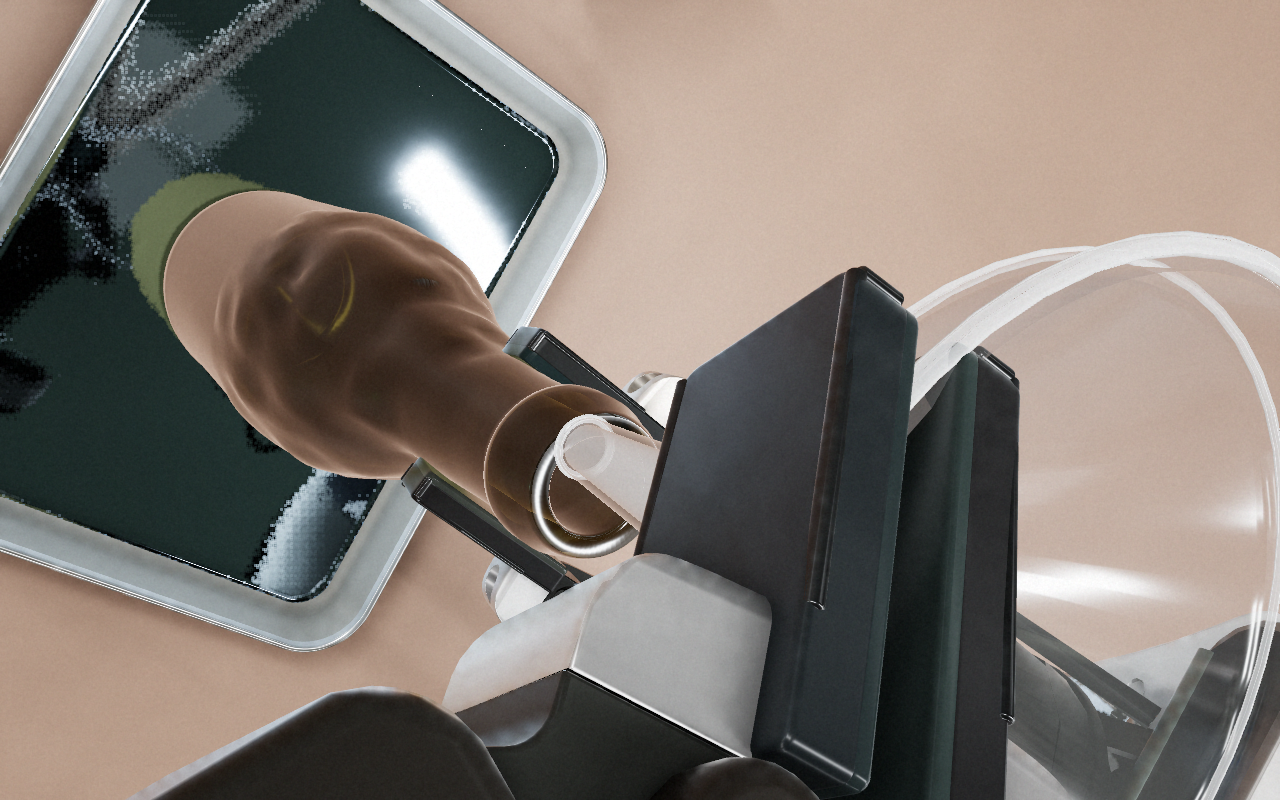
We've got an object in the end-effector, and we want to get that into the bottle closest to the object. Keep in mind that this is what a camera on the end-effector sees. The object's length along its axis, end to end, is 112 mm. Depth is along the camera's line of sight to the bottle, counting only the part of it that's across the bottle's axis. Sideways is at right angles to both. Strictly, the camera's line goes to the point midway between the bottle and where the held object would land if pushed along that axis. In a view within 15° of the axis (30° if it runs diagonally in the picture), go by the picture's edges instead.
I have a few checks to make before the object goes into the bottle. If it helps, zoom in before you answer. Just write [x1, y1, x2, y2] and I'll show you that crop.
[400, 260, 700, 560]
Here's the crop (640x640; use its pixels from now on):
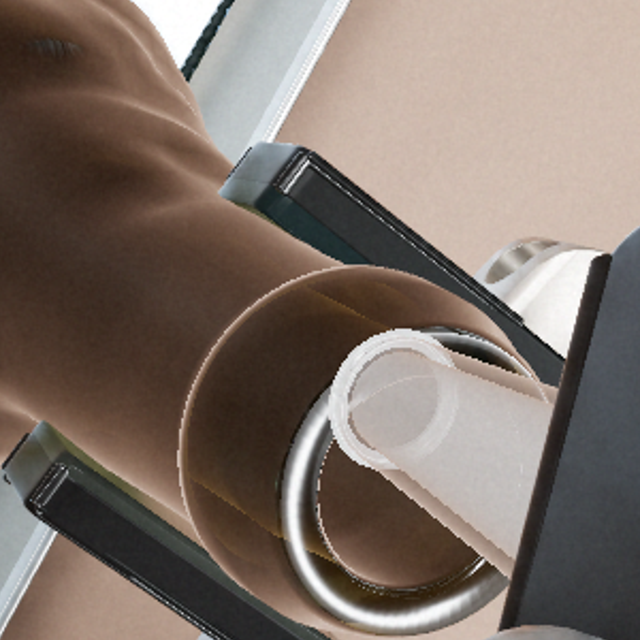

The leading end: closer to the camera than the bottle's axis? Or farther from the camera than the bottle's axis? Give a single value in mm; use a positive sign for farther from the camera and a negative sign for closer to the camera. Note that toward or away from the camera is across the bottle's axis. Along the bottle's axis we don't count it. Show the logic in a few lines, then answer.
Leading end at [390, 397], bottle at [424, 485]
Gap along the axis ≈ 2.1 mm
Pushed straight in, it lands at [379, 391]
Its miss has a component of 86.4 px closer to the camera
Scale that way ≈ 9.81 px/mm
Offset = 86.4 / 9.81 = 8.8 mm
Answer: -8.8

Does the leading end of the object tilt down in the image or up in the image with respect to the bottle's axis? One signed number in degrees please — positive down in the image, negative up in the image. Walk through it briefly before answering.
Leading end at [390, 397]
20 mm back along its center line: [508, 464]
If it were straight, that would be at [505, 462]
The difference has a component of 0.8 px down in the image
At about 12.86 px/mm, that's 0.8 / 12.86 = 0.1 mm
Its tail end leans asin(0.1 / 20) = 0° that way
Answer: 0

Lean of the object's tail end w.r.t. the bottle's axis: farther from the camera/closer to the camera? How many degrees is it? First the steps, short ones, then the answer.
If it were straight, the object would be seen about 31° from end-on
It's seen about 32° from end-on
Its tail end leans 32 - 31 = 1° farther from the camera, so its leading end points closer to the camera
Answer: Farther, 1°

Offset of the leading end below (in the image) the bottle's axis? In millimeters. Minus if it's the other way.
-5.1

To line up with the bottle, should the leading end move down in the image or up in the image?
Down

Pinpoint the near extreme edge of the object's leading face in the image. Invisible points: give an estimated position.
[336, 365]

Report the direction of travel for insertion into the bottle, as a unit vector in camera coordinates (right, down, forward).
[-0.49, -0.22, 0.84]

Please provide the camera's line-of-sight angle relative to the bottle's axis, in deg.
33°

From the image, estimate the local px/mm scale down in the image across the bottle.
11.5

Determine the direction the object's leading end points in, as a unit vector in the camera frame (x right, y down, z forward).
[-0.50, -0.23, 0.83]
